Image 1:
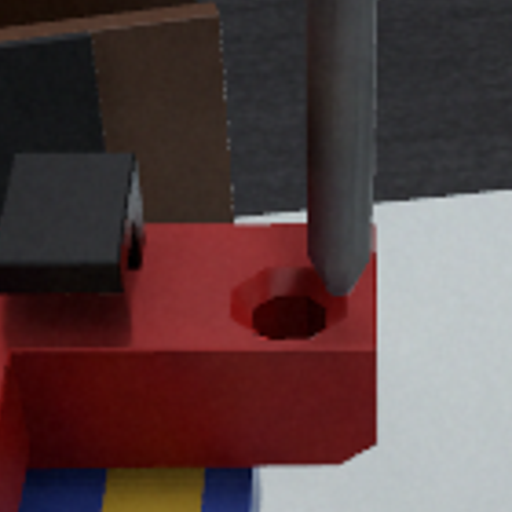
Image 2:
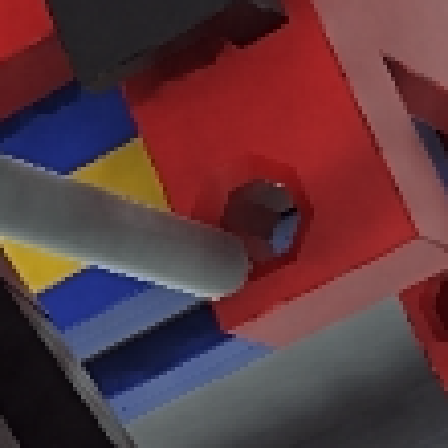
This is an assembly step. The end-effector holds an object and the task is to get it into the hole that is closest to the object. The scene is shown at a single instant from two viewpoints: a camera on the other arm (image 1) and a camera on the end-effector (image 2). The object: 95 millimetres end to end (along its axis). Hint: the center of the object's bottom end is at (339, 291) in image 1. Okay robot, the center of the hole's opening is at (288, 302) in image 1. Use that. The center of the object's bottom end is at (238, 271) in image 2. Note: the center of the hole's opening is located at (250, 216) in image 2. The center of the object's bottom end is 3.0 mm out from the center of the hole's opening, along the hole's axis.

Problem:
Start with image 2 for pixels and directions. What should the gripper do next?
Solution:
Shift the object 5.1 mm up in the image and 2.1 mm away from the camera. Then slide it straight in.

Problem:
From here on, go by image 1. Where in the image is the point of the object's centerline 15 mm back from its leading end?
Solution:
(340, 161)

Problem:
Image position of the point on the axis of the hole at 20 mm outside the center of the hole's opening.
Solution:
(279, 131)

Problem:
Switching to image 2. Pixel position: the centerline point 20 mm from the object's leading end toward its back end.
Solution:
(145, 241)

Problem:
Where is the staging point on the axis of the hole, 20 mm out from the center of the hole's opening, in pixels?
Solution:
(156, 179)

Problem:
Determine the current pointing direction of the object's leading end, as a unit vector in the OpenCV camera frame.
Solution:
[0.58, 0.23, 0.78]

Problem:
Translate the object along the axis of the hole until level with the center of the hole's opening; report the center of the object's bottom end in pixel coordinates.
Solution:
(252, 275)

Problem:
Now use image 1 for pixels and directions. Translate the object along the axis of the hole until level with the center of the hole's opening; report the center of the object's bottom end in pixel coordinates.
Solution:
(340, 316)
